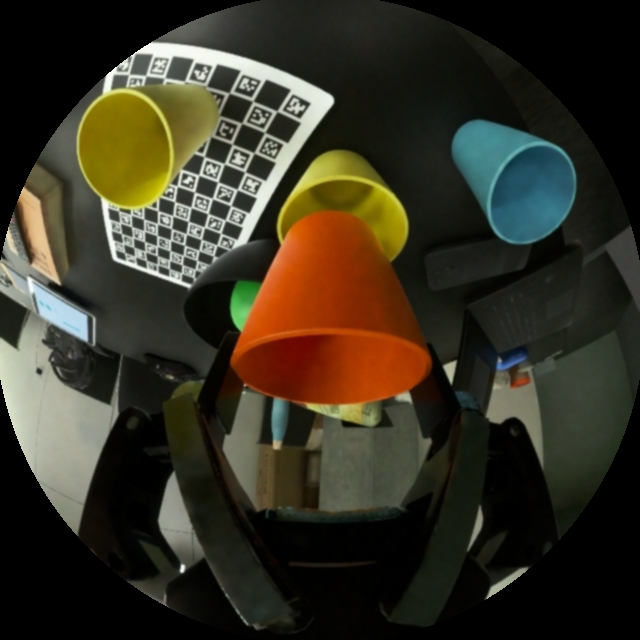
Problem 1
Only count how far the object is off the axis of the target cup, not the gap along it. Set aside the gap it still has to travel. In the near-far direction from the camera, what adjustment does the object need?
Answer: Move it nearer the camera.

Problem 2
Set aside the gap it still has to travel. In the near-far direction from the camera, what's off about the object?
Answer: It's too far from the camera.

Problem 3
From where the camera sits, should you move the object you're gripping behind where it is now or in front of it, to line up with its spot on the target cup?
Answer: In front

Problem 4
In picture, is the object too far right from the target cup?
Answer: No

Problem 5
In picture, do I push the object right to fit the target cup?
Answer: Yes

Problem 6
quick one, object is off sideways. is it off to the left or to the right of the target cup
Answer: to the left

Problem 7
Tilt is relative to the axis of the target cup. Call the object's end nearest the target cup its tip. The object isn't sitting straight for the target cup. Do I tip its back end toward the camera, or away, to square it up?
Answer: Away

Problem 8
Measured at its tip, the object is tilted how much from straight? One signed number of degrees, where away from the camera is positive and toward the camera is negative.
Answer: +5°

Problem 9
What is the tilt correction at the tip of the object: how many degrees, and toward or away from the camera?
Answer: 5° toward the camera
